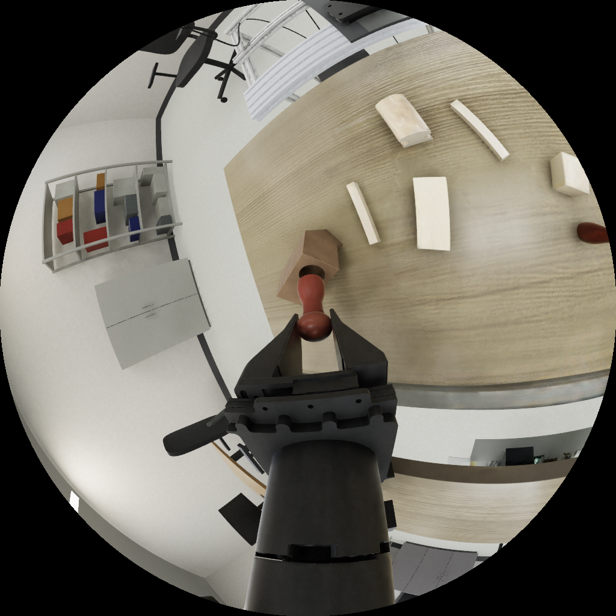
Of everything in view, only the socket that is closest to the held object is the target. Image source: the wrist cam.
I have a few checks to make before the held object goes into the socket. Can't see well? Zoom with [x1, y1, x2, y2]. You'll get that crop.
[270, 230, 380, 340]
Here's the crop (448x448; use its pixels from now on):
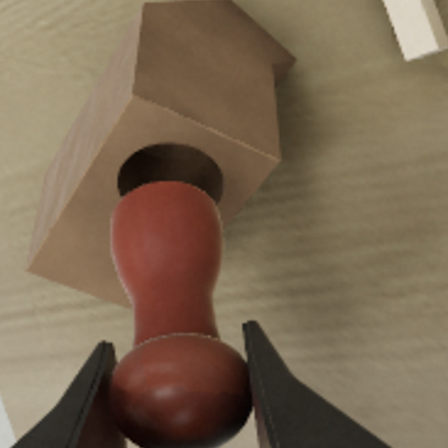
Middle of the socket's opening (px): (170, 184)
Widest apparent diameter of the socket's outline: 107 px
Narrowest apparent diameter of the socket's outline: 79 px
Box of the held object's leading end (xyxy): [110, 178, 219, 257]
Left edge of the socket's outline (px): (117, 181)
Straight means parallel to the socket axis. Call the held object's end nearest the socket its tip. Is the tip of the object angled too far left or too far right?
Too far left
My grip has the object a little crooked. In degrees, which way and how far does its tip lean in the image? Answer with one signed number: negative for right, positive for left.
6°
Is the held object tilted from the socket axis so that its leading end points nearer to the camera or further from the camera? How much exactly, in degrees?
0 degrees
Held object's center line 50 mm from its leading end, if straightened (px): (153, 408)
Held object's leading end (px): (165, 219)
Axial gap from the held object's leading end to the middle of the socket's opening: 16 mm
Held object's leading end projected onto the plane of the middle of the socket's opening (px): (167, 173)
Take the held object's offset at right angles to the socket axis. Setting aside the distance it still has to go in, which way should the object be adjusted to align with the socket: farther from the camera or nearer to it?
Farther
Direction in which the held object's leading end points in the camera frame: [-0.06, -0.77, 0.63]
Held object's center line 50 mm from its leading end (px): (182, 408)
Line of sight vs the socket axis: 42 degrees
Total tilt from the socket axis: 6 degrees
